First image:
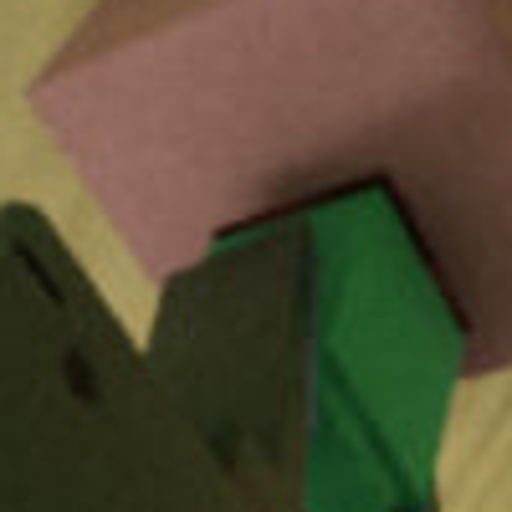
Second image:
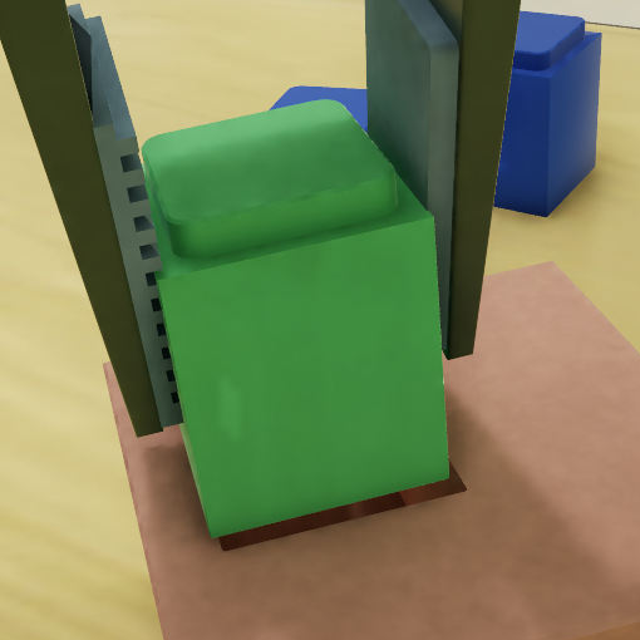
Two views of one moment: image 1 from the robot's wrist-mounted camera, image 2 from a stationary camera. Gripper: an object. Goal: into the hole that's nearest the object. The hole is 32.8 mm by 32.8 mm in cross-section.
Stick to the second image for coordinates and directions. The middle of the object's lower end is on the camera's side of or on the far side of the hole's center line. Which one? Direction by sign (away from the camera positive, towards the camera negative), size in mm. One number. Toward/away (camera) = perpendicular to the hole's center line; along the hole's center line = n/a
0.9

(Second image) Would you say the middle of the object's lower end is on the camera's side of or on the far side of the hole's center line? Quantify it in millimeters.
Far side, 0.9 mm

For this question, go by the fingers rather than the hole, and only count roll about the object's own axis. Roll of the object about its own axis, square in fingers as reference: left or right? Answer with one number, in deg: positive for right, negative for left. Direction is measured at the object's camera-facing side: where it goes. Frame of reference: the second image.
0.1

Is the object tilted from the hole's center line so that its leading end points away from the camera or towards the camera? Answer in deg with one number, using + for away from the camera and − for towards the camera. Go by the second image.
-0.9

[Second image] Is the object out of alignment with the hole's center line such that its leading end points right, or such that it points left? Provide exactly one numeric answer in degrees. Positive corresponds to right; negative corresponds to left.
1.1

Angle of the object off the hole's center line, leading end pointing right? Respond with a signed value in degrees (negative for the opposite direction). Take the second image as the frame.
1.1

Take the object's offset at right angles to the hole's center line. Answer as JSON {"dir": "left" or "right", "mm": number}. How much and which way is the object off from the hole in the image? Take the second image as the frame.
{"dir": "left", "mm": 1.4}

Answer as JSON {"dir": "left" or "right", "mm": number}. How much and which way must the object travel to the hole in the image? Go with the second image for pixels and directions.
{"dir": "right", "mm": 1.4}

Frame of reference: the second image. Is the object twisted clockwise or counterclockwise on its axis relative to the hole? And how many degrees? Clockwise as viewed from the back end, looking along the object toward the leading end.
Clockwise, 0.7°

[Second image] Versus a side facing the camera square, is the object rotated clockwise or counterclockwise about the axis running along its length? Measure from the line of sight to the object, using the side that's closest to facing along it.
Counterclockwise
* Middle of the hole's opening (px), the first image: x=342, y=280
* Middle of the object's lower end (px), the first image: x=338, y=291
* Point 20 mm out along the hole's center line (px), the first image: x=315, y=355
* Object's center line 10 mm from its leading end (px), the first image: x=325, y=328
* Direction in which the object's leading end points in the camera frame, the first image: [0.25, -0.64, 0.72]
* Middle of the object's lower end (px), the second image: x=301, y=437
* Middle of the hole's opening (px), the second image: x=312, y=444
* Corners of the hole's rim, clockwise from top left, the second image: x=177, y=404, x=386, y=355, x=468, y=490, x=222, y=552
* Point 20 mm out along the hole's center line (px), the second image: x=299, y=325
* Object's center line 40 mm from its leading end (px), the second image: x=263, y=179
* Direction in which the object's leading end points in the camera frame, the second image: [0.14, 0.83, 0.54]
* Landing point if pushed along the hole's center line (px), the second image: x=301, y=441
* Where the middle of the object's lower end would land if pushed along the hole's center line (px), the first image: x=339, y=288
